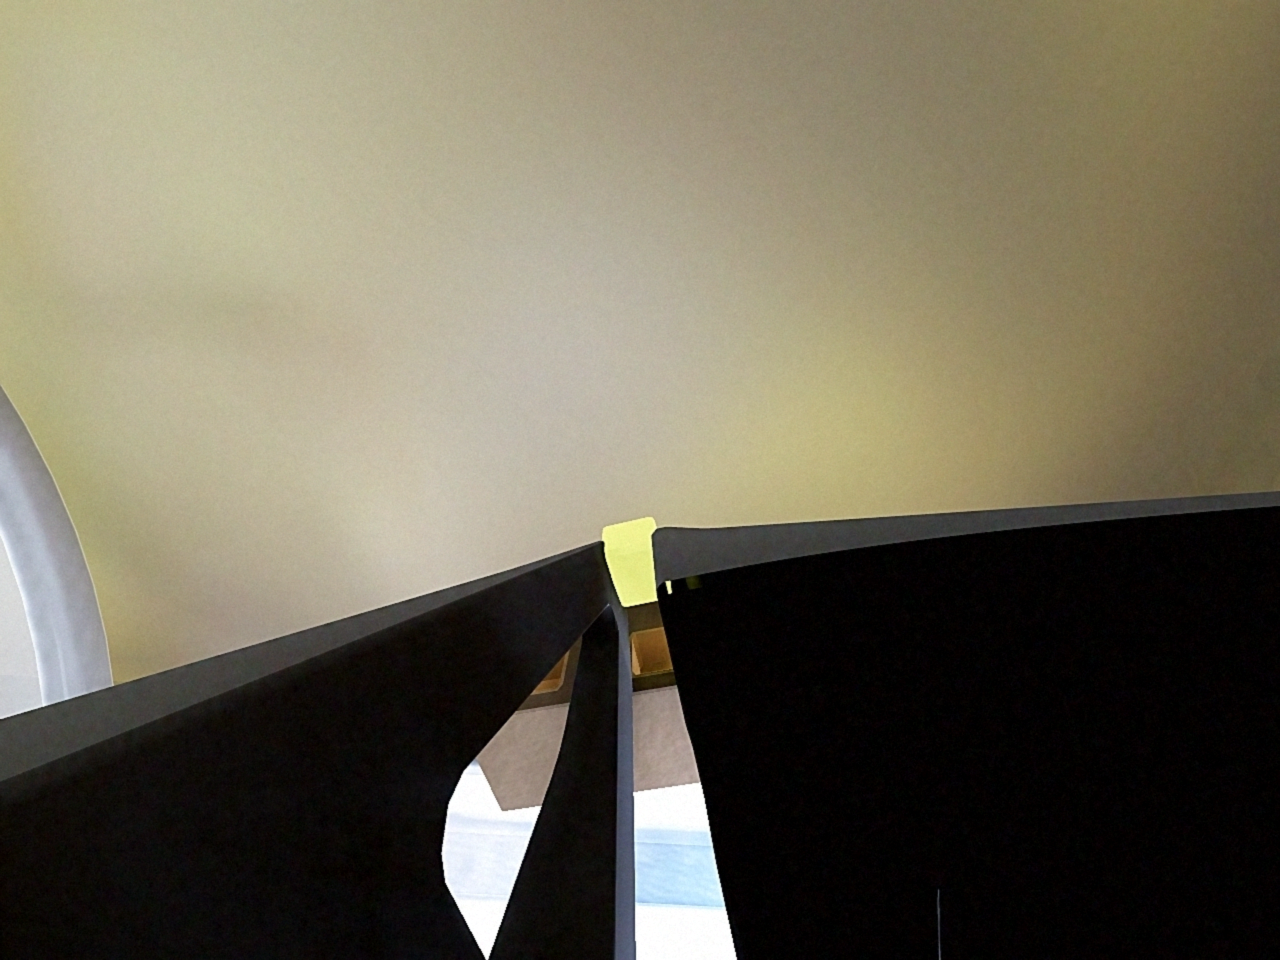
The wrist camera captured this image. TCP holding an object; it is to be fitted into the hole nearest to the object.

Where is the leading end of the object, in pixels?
(646, 588)
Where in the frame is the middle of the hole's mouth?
(661, 648)
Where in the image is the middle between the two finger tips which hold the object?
(640, 564)
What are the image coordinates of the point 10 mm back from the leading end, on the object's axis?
(632, 550)
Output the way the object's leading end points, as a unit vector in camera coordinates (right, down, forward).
[0.26, 0.83, 0.50]
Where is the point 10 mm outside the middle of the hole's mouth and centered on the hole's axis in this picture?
(651, 607)
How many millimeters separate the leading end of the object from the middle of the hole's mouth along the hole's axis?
11 mm
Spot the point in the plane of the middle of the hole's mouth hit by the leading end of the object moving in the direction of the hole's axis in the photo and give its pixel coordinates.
(657, 634)
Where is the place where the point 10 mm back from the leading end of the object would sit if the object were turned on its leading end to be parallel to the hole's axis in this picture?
(636, 544)
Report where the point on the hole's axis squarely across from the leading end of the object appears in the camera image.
(650, 601)
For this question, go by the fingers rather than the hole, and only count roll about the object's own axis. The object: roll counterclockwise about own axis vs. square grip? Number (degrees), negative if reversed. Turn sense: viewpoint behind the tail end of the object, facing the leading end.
-2.4
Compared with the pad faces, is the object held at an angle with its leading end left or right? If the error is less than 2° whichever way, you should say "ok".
Right
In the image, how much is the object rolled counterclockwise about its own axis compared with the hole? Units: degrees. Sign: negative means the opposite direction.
-2.1
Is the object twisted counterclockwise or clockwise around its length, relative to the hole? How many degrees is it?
Clockwise, 2.1°
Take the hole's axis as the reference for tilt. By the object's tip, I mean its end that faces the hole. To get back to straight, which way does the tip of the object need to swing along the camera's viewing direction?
Toward the camera
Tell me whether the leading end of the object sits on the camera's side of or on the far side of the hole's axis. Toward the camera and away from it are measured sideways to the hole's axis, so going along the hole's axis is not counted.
Far side
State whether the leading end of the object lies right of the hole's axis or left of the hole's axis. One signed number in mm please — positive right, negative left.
0
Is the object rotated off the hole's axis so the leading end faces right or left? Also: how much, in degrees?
Right, 4.9°
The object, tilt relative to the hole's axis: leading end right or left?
Right
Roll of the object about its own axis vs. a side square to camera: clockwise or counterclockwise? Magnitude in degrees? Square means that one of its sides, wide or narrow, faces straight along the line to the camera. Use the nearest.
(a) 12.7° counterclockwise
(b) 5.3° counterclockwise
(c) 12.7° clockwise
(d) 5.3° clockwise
c
